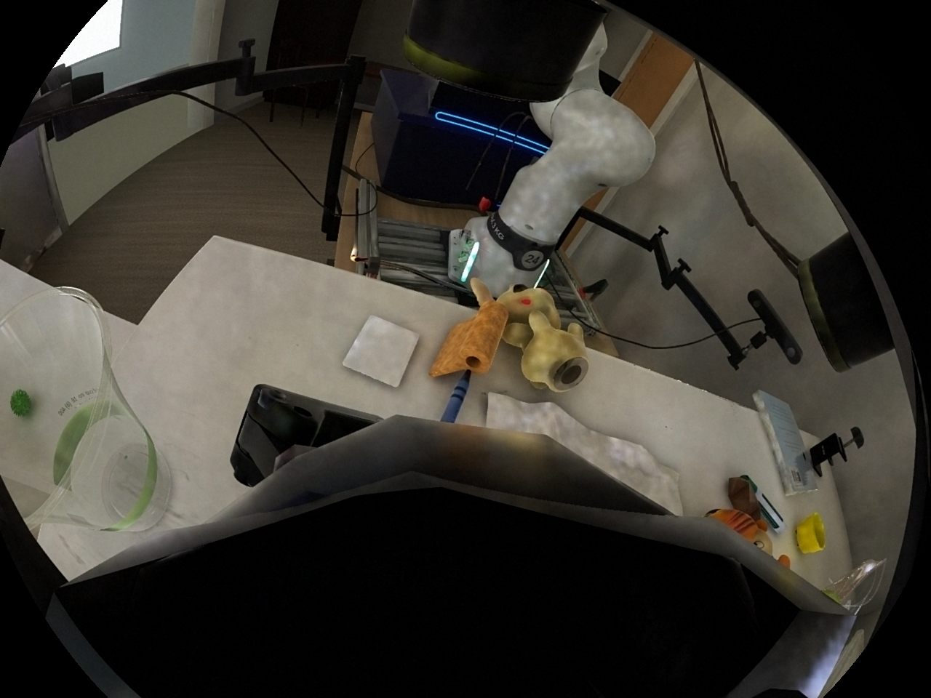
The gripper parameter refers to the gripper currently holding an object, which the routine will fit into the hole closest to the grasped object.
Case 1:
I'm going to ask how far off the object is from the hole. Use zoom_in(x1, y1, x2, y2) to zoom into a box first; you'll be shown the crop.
zoom_in(410, 330, 510, 430)
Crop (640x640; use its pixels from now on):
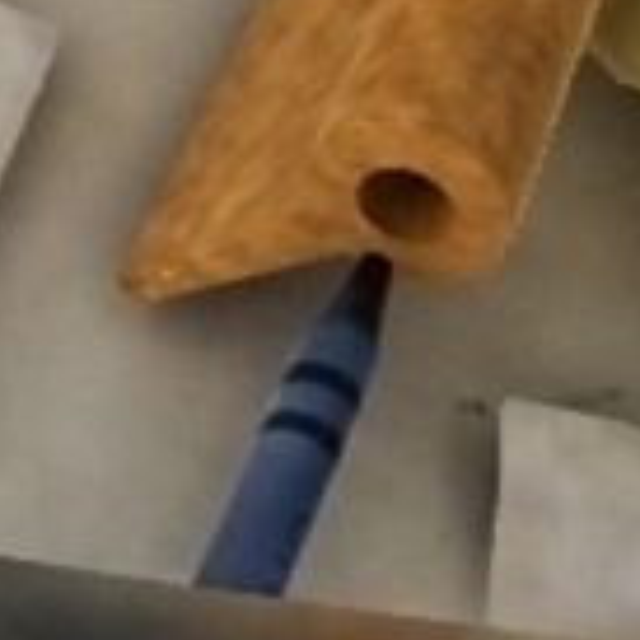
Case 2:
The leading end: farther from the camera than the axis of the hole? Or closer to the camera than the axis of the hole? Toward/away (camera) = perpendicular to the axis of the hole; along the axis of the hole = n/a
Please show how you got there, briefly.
Leading end at (377, 261), hole at (406, 206)
Gap along the axis ≈ 2.2 mm
Pushed straight in, it lands at (384, 245)
Its miss has a component of 44.7 px farther from the camera
Scale that way ≈ 6.67 px/mm
Offset = 44.7 / 6.67 = 6.7 mm
Answer: farther
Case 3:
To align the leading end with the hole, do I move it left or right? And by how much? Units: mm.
right, 0.5 mm
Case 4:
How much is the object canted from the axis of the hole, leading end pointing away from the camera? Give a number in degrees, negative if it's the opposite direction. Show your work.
If it were straight, the object would be seen about 50° from end-on
It's seen about 50° from end-on
Its back end leans 50 - 50 = 0°
Answer: 0
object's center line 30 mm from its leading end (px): (278, 495)
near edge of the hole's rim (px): (420, 173)
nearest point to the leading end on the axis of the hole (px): (399, 222)
